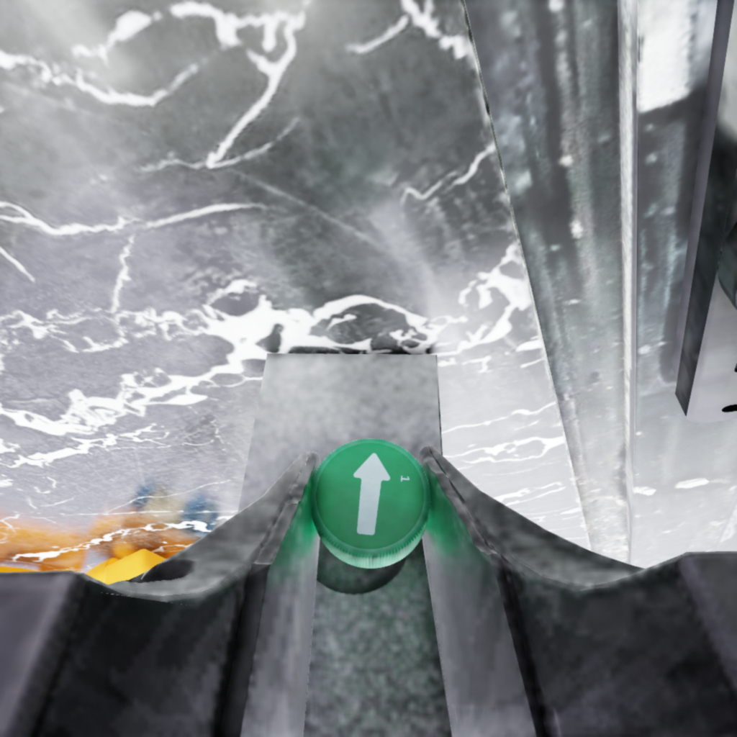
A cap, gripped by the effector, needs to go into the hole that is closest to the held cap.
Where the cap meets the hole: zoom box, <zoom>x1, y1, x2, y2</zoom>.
<zoom>260, 370, 490, 600</zoom>
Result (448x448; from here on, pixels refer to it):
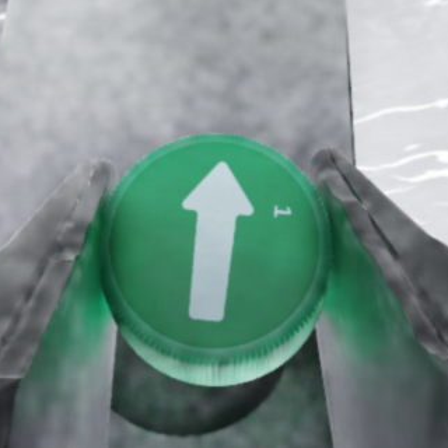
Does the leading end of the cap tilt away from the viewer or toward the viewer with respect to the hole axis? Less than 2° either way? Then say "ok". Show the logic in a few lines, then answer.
If it were straight, the cap would be seen about 21° from end-on
It's seen about 16° from end-on
Its tail end leans 21 - 16 = 5° toward the viewer, so its leading end points away from the viewer
So: Away
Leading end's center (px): [216, 268]
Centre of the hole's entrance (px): [185, 320]
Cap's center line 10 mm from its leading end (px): [214, 246]
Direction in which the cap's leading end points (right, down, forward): [0.02, 0.51, 0.86]
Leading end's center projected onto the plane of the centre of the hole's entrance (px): [219, 317]
